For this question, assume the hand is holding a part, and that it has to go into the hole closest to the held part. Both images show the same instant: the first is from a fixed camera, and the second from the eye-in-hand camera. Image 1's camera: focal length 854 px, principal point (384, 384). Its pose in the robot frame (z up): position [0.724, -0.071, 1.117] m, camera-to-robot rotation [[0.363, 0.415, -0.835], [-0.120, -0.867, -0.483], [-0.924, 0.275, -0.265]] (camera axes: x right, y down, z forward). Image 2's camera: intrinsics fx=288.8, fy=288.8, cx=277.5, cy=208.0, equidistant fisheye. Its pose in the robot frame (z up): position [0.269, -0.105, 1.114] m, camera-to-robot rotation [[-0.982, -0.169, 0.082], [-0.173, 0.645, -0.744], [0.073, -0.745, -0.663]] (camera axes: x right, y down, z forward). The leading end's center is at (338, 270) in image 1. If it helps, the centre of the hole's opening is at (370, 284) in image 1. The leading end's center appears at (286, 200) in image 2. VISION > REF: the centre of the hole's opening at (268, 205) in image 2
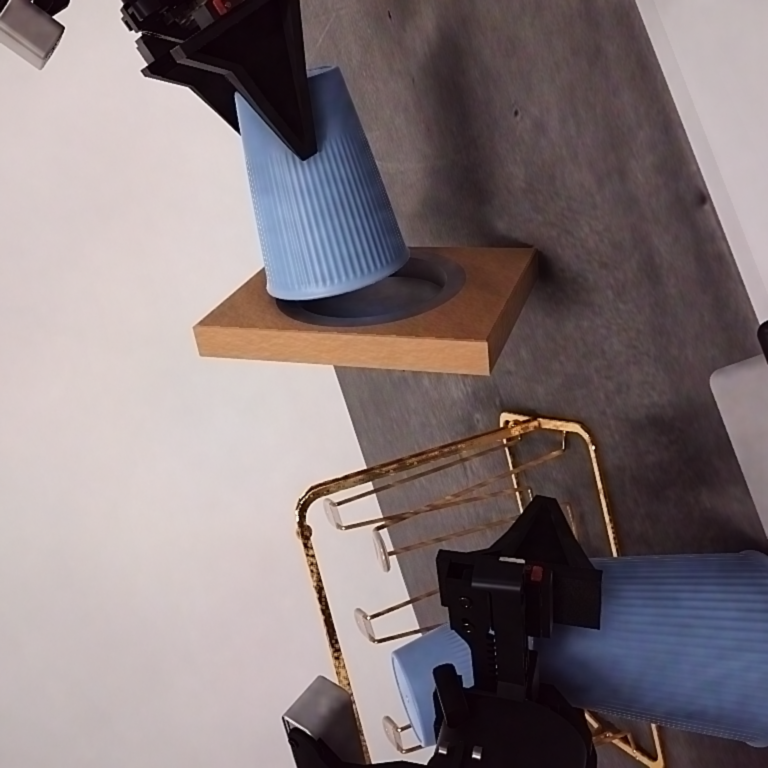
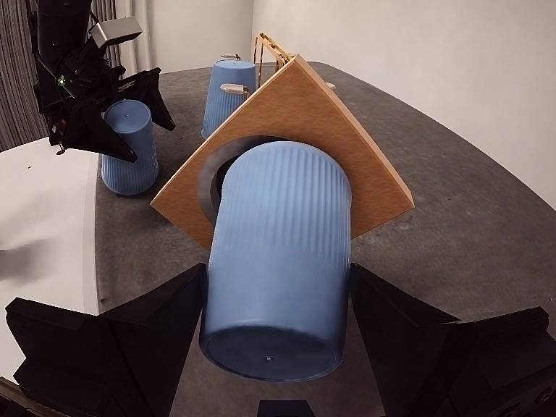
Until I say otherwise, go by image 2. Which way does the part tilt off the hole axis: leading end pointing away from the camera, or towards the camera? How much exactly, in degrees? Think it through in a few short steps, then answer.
If it were straight, the part would be seen about 40° from end-on
It's seen about 35° from end-on
Its rear end leans 40 - 35 = 5° towards the camera, so its leading end points away from the camera
Final answer: 5° away
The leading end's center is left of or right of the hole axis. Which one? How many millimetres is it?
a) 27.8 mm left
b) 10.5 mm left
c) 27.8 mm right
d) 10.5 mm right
d
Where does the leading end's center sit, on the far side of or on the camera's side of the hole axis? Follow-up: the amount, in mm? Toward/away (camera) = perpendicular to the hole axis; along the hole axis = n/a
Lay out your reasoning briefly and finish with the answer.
Image 2: leading end at (286, 200), hole at (268, 205)
Image 1: leading end at (338, 270), hole at (370, 284)
Let g be the gap along the axis, d the offset away from image 2's camera, and s the offset to the right in image 2
s ≈ 10.5 mm
In image 2 it looks -6.4 mm out along the axis: 0.67 g + 0.74 d - 0.03 s = -6.4
In image 1 it looks -17.0 mm across the axis (right is positive): 0.99 d - 0.17 s = -17.0
Solving: g = 7.9 mm, d = -15.4 mm
Final answer: 15.4 mm to the camera's side
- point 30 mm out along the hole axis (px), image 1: (363, 234)
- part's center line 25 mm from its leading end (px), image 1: (327, 229)
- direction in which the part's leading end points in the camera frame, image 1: [0.23, 0.87, 0.43]
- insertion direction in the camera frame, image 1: [0.12, 0.87, 0.48]
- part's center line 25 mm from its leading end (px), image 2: (283, 225)
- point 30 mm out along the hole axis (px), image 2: (259, 236)
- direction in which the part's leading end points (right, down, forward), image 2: [0.08, -0.59, 0.80]
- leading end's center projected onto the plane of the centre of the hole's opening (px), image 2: (288, 193)
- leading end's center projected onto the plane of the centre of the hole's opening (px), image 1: (340, 283)
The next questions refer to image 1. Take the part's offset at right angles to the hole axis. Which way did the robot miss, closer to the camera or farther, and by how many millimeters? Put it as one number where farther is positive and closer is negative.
+8.0 mm
